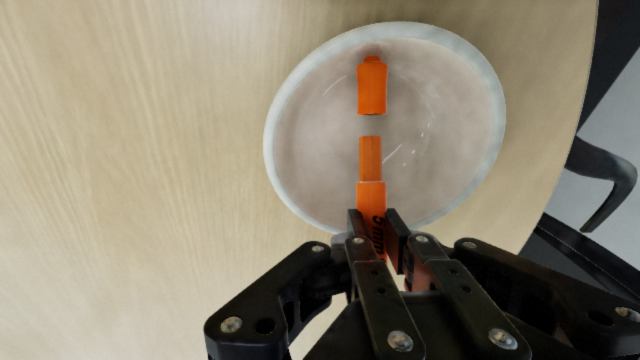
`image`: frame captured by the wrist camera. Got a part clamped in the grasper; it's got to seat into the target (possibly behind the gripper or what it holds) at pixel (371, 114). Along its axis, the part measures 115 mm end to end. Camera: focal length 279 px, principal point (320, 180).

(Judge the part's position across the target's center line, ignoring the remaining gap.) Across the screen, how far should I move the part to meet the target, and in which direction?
0.9 mm to the right
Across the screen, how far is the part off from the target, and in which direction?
0.9 mm to the left
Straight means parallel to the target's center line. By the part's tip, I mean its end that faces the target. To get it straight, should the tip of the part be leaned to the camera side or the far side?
Lean it 8° to the camera side.
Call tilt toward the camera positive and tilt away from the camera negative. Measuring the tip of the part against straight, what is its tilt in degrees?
-8°
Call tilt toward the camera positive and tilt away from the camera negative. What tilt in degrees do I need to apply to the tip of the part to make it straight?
+8°
